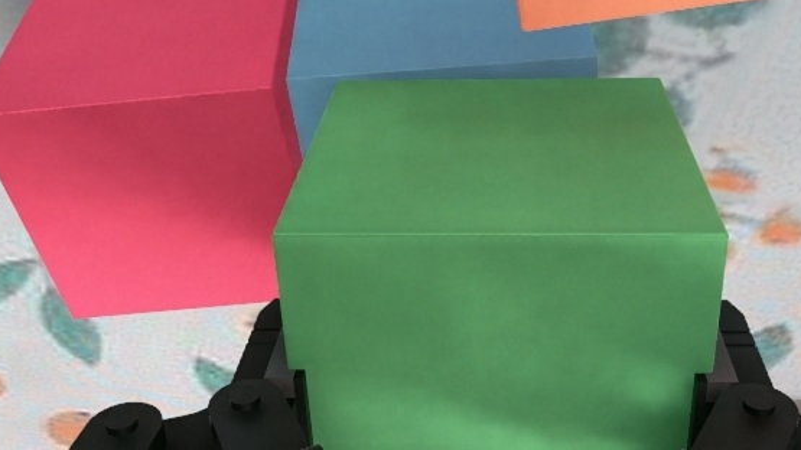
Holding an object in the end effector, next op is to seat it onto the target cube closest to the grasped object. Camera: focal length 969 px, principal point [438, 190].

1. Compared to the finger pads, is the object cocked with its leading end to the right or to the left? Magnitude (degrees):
0 degrees

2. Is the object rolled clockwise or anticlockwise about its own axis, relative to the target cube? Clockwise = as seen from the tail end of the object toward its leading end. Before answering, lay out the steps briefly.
Across its leading end, its midline runs from [348, 218] to [649, 218]
Matched to the target cube, that would run from [348, 223] to [650, 213]
So it's rolled about 2° clockwise
Answer: Clockwise

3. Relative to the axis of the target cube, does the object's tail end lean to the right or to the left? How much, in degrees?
Left, 3 degrees

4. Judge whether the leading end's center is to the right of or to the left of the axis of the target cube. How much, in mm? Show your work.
Leading end at [497, 218], target cube at [451, 185]
Gap along the axis ≈ 13.3 mm
Pushed straight on, it lands at [493, 181]
Its miss has a component of 42.7 px to the right
Scale that way ≈ 4.06 px/mm
Offset = 42.7 / 4.06 = 10.5 mm
Answer: Right, 10.5 mm

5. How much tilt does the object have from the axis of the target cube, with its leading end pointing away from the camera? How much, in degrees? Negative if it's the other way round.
15

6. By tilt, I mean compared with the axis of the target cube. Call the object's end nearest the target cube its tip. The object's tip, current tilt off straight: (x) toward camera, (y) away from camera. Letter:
y

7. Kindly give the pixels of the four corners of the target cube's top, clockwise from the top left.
[283, 78], [600, 54], [589, 273], [328, 291]

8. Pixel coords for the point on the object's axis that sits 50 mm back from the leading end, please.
[497, 343]

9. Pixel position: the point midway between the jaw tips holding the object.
[498, 313]

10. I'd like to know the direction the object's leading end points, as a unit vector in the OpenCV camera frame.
[0.05, -0.45, 0.89]

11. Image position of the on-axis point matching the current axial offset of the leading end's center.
[453, 222]

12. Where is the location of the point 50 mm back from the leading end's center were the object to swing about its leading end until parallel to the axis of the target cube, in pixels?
[516, 391]
